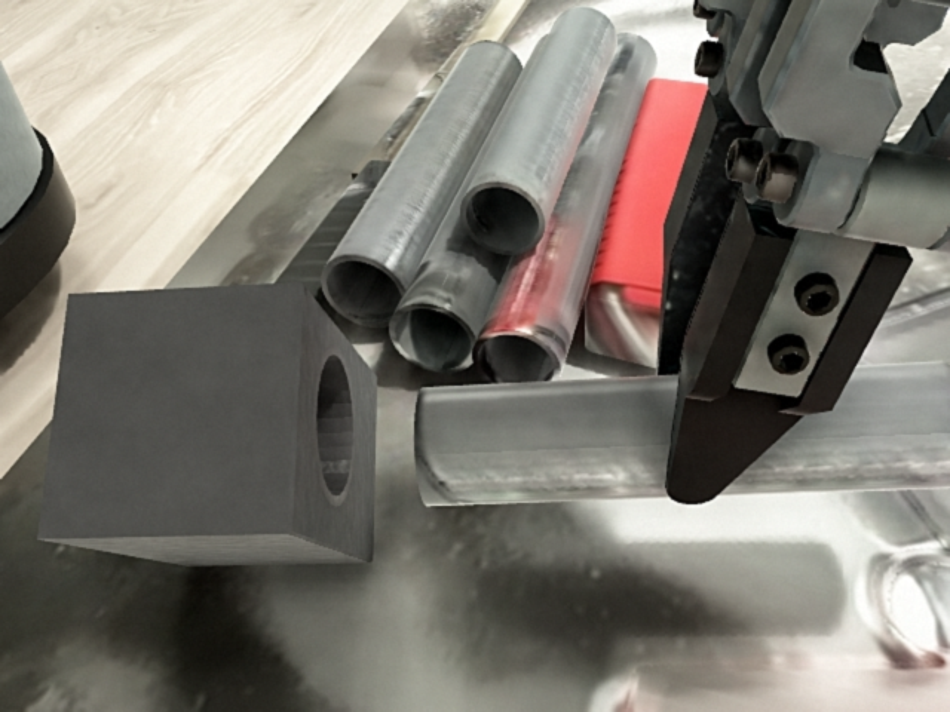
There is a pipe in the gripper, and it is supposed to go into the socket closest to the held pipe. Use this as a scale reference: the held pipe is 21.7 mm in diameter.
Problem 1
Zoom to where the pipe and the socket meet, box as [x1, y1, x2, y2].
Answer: [240, 212, 740, 712]
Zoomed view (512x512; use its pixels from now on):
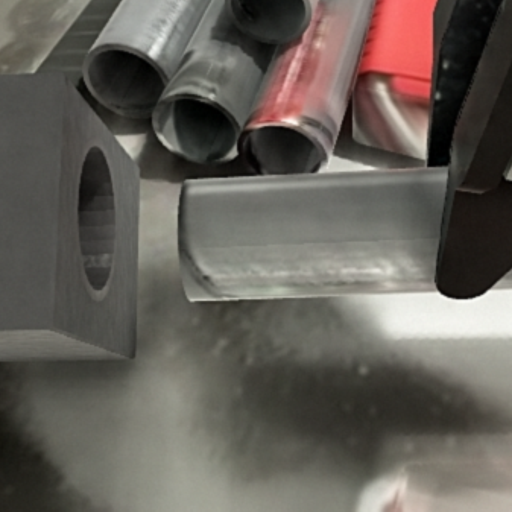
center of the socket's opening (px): (98, 218)
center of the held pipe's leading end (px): (189, 239)
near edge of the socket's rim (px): (77, 217)
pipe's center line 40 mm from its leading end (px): (413, 230)
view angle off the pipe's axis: 79 degrees
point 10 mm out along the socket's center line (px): (153, 216)
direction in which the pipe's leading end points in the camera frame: [-0.99, 0.05, 0.13]
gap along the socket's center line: 1.57 cm
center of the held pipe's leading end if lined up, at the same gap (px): (184, 215)
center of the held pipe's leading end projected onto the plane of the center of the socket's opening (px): (104, 242)

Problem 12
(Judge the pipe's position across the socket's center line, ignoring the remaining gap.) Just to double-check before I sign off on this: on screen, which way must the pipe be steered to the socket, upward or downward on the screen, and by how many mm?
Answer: Upward, 4.4 mm

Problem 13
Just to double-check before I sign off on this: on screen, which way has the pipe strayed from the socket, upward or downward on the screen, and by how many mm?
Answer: Downward, 4.4 mm

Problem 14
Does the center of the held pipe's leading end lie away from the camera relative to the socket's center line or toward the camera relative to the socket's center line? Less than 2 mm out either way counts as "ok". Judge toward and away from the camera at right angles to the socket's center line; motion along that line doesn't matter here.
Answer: away

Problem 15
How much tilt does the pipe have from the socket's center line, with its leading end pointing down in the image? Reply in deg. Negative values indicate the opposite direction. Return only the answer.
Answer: 1

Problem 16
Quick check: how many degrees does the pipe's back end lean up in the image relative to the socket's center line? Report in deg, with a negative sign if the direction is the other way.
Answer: 1

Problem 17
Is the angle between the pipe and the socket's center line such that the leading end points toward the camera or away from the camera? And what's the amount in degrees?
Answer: away, 1 degree
